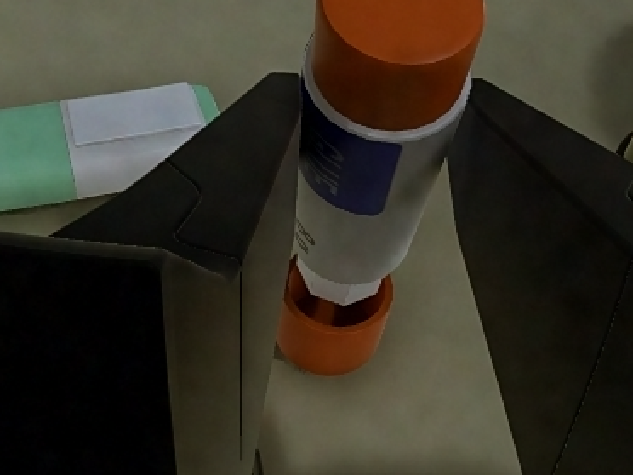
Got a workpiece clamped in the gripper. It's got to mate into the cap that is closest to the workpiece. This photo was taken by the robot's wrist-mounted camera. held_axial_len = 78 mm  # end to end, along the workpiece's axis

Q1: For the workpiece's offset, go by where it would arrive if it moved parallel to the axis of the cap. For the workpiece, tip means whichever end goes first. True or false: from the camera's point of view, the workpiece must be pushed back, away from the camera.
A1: False
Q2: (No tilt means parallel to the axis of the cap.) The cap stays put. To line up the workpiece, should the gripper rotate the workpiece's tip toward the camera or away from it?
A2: Rotate the tip 13° toward the camera.
